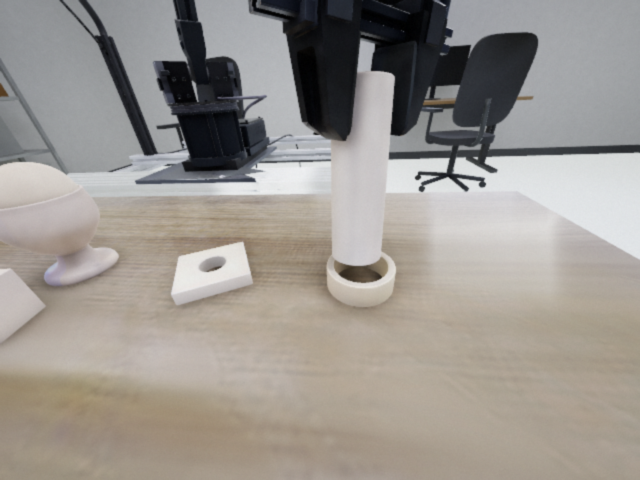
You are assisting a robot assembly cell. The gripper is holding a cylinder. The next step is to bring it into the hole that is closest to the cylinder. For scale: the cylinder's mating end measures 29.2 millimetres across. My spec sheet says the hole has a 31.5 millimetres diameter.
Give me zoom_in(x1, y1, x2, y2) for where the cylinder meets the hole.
zoom_in(230, 60, 520, 350)
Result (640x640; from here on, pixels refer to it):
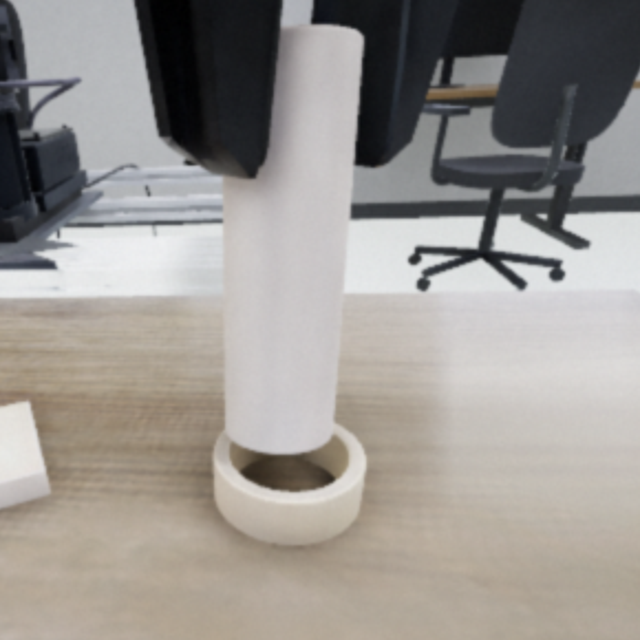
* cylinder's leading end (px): (278, 428)
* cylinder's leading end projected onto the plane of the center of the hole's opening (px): (277, 441)
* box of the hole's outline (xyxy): [228, 416, 350, 490]
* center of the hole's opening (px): (288, 449)

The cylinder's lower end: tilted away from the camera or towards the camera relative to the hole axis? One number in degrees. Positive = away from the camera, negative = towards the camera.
-8.2

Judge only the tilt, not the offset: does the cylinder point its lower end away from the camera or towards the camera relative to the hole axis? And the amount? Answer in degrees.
towards, 8.2°
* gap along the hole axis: 4.3 mm

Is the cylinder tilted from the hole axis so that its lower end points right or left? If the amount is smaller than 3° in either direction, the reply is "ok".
ok

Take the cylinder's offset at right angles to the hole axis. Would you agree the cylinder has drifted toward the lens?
No
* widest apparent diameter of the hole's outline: 123 px
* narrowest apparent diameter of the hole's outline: 73 px
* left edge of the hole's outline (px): (228, 446)
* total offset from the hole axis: 4.8 mm
